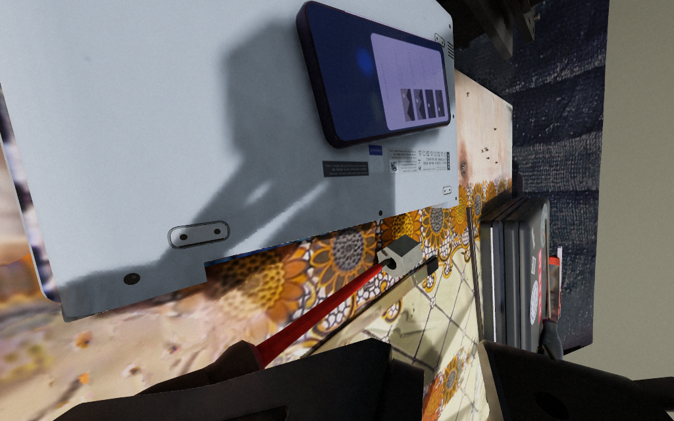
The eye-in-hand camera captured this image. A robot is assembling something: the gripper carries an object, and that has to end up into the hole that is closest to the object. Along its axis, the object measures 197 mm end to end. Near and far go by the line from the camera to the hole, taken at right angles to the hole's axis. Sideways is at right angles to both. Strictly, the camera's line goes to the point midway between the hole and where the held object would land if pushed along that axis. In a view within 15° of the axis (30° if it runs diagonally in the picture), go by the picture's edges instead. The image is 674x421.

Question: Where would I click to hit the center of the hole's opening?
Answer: (390, 262)

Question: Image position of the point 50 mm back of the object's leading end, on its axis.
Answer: (347, 288)

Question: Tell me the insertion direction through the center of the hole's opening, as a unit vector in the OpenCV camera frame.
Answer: [0.75, -0.30, 0.58]

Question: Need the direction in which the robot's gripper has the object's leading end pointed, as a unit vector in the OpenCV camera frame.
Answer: [0.69, -0.19, 0.69]

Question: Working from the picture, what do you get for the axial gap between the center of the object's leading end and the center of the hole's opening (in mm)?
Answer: 0.3 mm

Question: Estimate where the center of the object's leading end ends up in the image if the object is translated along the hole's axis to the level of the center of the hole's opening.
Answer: (389, 258)

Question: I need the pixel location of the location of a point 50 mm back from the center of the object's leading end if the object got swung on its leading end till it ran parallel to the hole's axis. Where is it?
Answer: (342, 293)

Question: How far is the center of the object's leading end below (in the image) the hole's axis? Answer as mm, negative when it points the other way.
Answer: -2.6

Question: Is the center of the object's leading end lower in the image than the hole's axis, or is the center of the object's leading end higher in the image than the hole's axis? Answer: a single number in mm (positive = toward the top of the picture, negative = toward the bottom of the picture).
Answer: 2.6

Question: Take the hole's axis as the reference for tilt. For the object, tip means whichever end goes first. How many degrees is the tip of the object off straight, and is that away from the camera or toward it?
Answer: 10°, away from the camera

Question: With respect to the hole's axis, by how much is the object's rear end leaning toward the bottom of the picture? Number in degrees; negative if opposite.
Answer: -1
